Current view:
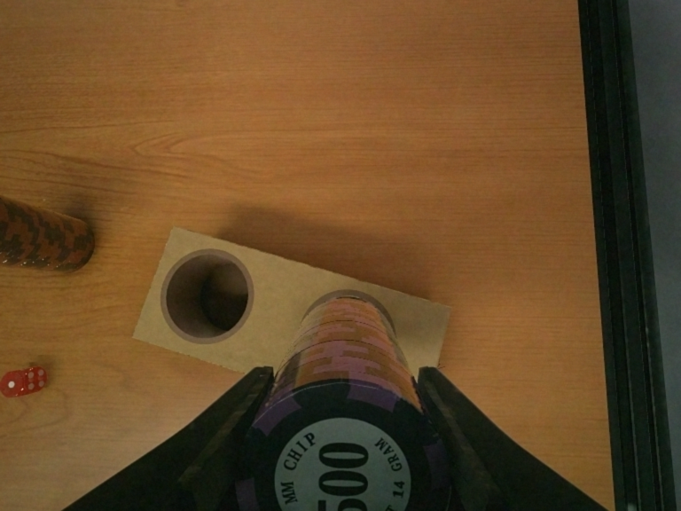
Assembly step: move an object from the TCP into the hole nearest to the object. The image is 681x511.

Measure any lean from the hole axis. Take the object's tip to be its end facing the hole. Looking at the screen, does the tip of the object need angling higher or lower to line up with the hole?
Lower
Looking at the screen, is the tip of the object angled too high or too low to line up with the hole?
Too high
